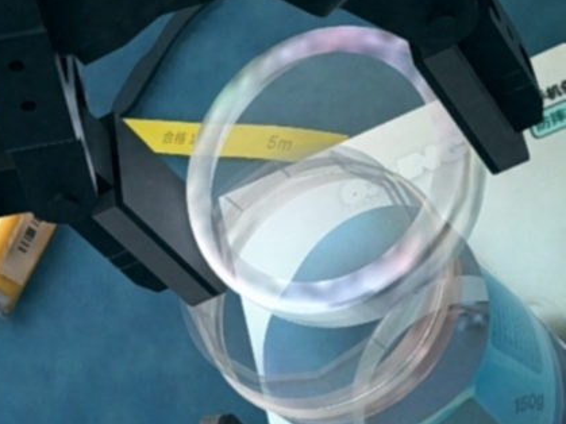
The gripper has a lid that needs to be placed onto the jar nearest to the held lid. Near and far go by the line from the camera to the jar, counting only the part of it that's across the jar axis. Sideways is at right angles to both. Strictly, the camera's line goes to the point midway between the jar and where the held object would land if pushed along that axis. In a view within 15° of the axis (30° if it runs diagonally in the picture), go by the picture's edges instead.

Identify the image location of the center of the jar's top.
[293, 261]
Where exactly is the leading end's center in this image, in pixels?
[342, 184]
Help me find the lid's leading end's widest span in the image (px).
297
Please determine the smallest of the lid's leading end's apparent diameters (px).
257
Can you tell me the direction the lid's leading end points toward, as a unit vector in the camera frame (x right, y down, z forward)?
[0.48, 0.26, 0.84]
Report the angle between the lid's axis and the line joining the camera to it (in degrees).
29
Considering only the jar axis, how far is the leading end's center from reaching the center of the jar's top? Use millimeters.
13.4 mm
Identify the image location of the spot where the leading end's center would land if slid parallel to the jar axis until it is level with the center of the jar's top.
[370, 210]
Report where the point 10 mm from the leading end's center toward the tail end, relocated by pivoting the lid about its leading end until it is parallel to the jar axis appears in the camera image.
[320, 162]
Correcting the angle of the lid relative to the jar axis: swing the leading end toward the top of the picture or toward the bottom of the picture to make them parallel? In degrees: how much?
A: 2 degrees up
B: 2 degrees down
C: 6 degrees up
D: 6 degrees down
B
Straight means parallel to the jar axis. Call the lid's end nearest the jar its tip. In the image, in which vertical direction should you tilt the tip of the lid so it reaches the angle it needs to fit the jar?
Down
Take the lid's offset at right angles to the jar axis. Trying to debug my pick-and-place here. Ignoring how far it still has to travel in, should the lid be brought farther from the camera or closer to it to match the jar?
Farther
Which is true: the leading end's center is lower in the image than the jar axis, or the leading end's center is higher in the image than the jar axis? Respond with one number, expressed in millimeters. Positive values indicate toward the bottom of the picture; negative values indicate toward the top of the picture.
-17.3
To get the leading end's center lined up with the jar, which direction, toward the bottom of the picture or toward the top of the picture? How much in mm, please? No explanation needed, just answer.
17.3 mm down
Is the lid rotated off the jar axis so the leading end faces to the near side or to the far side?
far side
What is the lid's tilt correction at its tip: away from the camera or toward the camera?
The tip needs 5° toward the camera.
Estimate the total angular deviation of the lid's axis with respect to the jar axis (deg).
6
